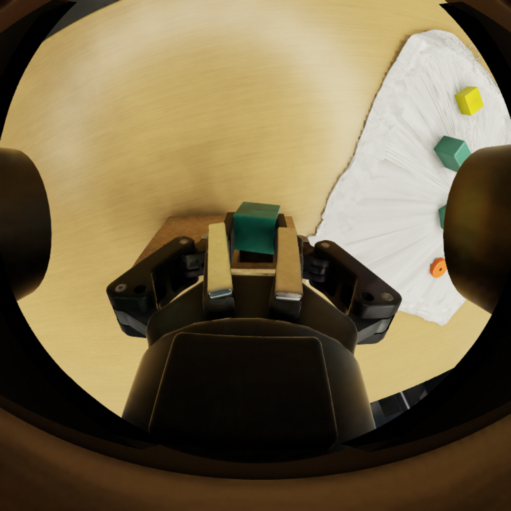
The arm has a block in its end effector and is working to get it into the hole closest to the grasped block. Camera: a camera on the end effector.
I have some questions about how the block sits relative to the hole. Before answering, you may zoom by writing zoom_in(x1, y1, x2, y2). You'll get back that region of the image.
zoom_in(210, 190, 320, 300)
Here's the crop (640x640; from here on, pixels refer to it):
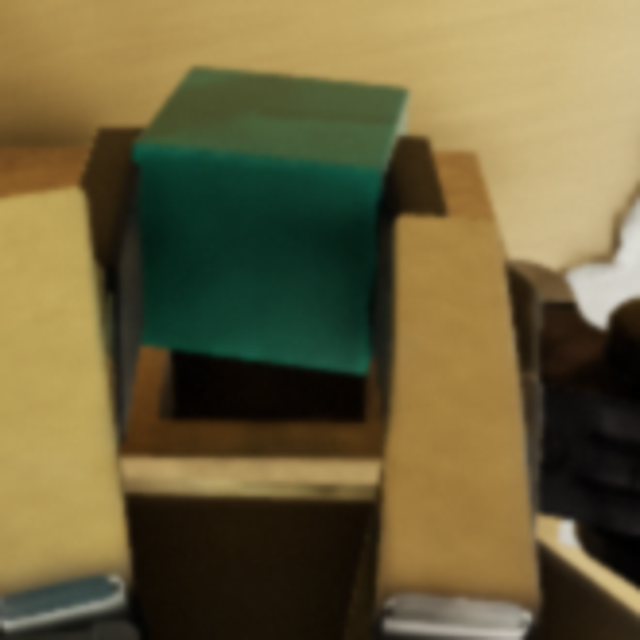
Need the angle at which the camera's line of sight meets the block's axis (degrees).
60.4°
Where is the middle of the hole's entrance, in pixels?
[269, 368]
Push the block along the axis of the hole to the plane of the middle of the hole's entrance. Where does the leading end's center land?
[270, 415]
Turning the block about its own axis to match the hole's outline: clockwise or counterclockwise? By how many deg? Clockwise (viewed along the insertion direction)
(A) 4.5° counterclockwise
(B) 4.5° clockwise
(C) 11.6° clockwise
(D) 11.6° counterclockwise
D
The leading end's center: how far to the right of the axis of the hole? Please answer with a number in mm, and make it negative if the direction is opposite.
0.3
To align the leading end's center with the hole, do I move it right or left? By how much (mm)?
Left, 0.3 mm
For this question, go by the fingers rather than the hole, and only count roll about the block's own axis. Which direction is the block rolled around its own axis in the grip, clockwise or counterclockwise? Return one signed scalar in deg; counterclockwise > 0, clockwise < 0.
-11.2
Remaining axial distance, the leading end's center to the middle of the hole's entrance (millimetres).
16.4 mm
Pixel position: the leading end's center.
[271, 308]
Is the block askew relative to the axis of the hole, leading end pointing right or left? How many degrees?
Left, 0.9°
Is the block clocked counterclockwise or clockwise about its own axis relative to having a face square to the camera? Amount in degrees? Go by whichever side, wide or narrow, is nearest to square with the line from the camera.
Clockwise, 11.0°
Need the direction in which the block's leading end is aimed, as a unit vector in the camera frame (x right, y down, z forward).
[-0.02, 0.84, 0.53]
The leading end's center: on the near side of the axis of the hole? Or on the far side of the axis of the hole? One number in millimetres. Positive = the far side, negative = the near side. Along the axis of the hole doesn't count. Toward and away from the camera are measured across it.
-12.6
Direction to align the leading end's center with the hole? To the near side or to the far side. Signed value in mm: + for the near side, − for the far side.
-12.6
